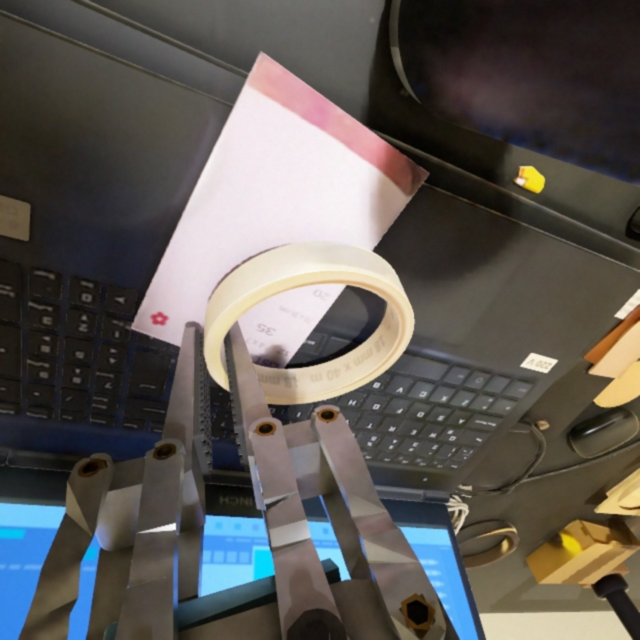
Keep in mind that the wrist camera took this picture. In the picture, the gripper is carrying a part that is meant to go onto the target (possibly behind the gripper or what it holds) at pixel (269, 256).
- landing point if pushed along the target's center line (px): (302, 305)
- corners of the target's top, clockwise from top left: (261, 46), (430, 173), (274, 382), (126, 329)
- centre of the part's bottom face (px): (305, 319)
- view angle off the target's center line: 26°
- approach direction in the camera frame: [-0.15, -0.57, 0.81]
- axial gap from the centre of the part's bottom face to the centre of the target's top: 13.1 mm
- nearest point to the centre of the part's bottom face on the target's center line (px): (271, 269)
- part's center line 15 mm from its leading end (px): (309, 342)
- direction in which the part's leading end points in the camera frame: [-0.16, -0.72, 0.67]
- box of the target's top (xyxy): [126, 46, 430, 382]
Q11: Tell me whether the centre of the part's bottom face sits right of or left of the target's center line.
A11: right
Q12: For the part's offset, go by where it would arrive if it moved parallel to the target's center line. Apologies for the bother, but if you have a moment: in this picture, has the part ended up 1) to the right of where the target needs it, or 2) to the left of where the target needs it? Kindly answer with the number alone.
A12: 1
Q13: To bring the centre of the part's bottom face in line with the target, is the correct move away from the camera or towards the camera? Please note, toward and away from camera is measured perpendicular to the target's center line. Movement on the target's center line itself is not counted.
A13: towards
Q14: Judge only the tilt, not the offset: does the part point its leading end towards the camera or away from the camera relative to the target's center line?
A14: towards
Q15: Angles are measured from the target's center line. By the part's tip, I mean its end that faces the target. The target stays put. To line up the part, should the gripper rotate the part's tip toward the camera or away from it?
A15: Rotate the tip 12° away from the camera.
